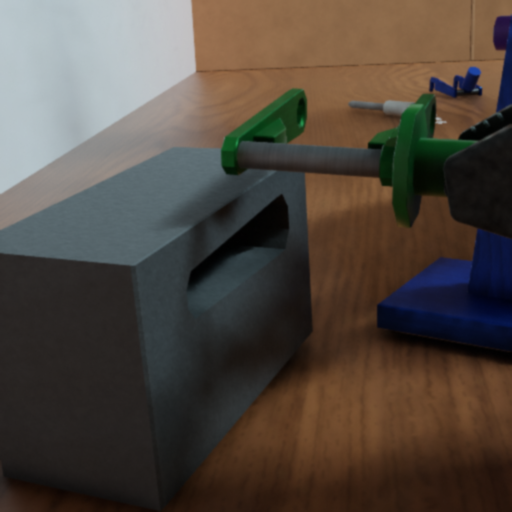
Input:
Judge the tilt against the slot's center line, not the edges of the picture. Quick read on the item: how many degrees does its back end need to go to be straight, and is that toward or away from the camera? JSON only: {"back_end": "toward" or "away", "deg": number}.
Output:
{"back_end": "toward", "deg": 5}
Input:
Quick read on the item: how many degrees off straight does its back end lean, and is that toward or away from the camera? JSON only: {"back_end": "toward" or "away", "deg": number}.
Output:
{"back_end": "away", "deg": 5}
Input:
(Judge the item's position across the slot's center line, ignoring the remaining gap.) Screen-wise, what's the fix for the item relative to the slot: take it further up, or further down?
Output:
Take it further down on the screen.
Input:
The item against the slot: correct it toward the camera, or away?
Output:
away
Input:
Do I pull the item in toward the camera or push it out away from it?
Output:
Push it out away from the camera, 1.1 mm.
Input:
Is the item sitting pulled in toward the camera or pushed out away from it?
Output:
Pulled in toward the camera, 1.1 mm.
